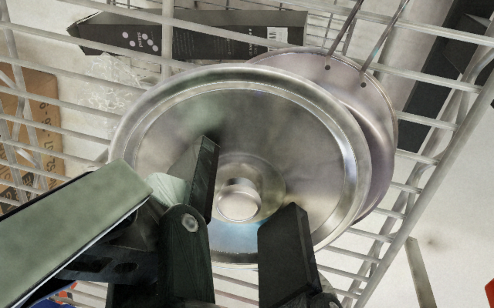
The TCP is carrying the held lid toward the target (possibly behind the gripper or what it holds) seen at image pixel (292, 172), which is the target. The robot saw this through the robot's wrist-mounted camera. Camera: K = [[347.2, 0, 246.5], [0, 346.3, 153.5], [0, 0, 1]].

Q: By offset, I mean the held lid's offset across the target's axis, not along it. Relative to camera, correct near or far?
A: Far
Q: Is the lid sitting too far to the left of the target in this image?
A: Yes
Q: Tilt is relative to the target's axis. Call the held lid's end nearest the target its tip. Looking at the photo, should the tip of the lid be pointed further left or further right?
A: It should be pointed further right.
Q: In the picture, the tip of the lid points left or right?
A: left
